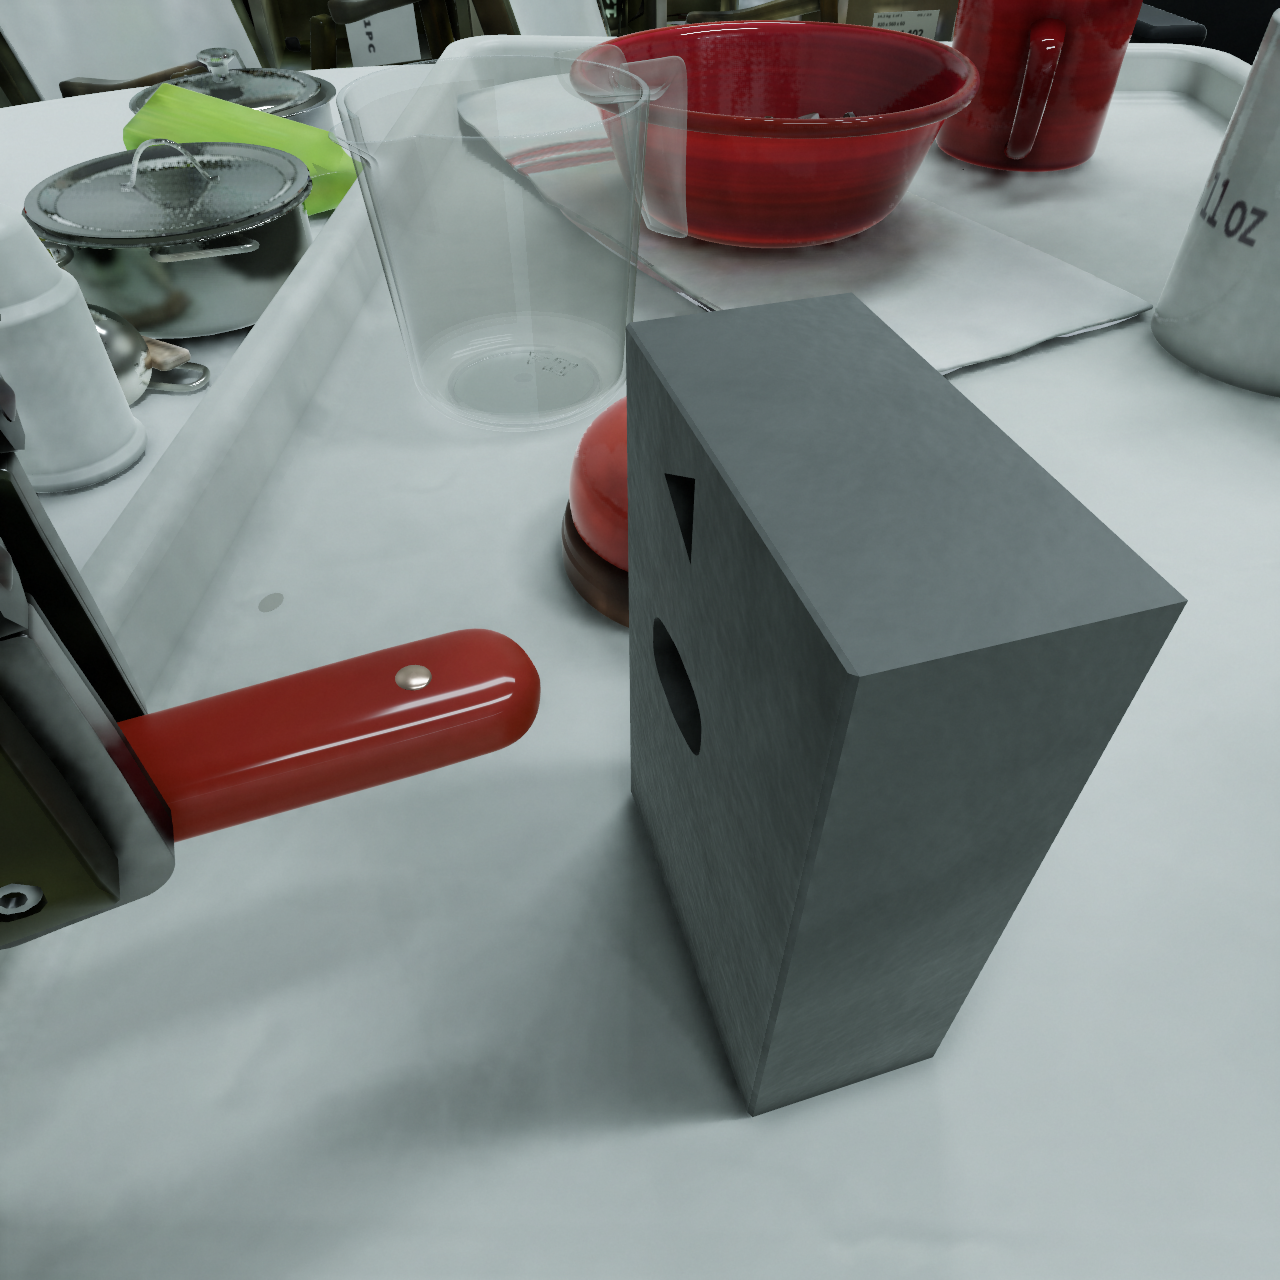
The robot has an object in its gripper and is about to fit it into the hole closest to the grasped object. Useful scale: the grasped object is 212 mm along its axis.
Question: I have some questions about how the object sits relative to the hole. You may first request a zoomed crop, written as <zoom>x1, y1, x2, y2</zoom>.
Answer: <zoom>70, 310, 760, 1000</zoom>
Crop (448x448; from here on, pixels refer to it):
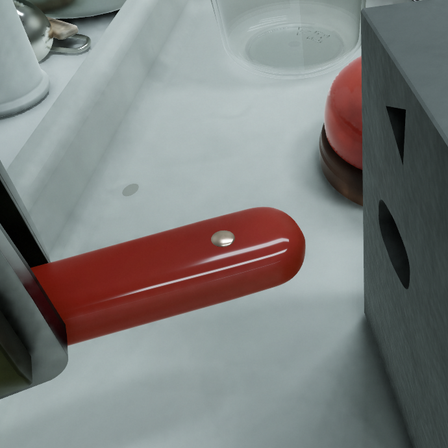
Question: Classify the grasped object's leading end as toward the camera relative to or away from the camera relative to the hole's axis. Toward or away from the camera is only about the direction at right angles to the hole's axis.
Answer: Away
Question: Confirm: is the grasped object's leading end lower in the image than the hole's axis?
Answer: No
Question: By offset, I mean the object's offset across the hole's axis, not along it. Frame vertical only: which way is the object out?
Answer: Toward the top
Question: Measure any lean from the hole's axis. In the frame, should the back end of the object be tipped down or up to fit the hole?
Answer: up
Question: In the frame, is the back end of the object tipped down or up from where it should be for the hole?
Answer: down
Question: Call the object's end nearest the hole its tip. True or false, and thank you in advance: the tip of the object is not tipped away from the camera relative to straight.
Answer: False
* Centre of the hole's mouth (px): [393, 243]
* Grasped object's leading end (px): [302, 235]
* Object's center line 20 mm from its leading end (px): [209, 261]
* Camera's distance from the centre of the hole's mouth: 13.0 cm
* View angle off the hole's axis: 76°
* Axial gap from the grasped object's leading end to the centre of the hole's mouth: 18.9 mm
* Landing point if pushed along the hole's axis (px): [385, 217]
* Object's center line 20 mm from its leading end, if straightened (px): [207, 255]
